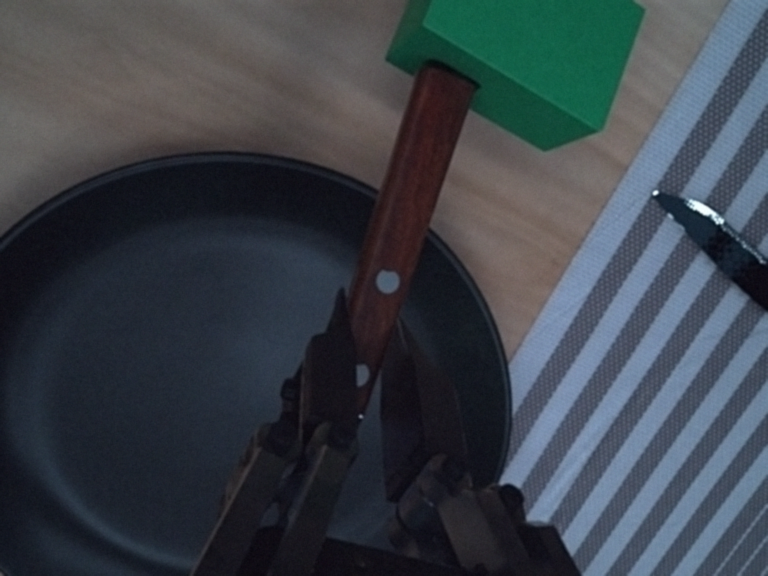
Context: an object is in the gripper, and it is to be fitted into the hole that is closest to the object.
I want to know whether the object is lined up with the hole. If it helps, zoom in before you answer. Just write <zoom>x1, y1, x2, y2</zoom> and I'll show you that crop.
<zoom>320, 40, 590, 310</zoom>
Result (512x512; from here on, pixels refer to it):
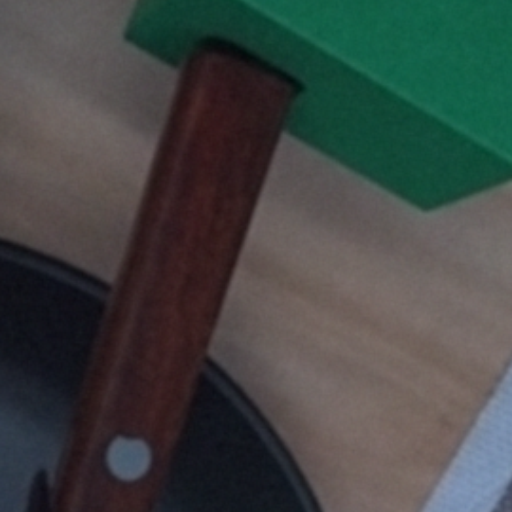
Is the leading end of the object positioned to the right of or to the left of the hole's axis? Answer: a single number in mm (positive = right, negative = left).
-1.0
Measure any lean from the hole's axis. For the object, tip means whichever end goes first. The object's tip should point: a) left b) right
b
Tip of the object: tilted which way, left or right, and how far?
4° to the left
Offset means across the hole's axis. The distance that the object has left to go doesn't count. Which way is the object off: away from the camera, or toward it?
toward
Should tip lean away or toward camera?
away
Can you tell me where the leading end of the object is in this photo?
(238, 70)
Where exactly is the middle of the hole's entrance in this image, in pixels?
(245, 70)
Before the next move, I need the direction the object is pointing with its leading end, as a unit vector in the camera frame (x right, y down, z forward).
[0.30, -0.95, 0.09]
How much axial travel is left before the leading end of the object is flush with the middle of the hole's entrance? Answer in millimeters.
1.3 mm
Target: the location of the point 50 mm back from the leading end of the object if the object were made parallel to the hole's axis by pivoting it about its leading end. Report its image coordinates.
(117, 370)
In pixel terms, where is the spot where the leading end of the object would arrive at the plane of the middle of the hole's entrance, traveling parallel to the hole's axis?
(241, 62)
